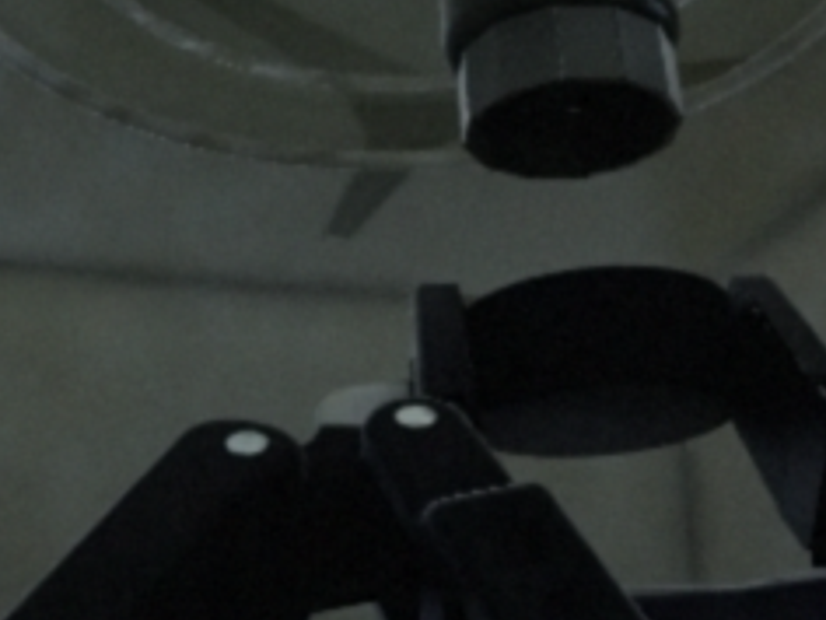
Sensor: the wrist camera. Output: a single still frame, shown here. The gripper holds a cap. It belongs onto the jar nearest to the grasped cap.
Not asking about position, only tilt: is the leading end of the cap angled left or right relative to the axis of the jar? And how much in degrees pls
0.4 degrees right

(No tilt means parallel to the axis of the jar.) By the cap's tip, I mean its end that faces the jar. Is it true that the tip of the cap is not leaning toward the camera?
Yes

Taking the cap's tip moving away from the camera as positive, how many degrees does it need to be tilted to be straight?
-3.1°

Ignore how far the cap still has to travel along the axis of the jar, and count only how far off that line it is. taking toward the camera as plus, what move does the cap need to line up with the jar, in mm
-2.7 mm
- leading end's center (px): (594, 317)
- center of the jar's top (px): (573, 133)
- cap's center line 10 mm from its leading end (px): (599, 379)
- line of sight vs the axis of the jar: 63.2 degrees
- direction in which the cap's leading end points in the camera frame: [0.00, -0.84, 0.54]
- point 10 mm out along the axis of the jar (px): (579, 188)
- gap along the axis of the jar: 32.8 mm
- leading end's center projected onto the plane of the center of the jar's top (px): (574, 125)
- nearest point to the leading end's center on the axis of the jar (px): (592, 322)
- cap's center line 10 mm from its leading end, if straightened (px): (599, 380)
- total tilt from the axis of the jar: 3.1 degrees
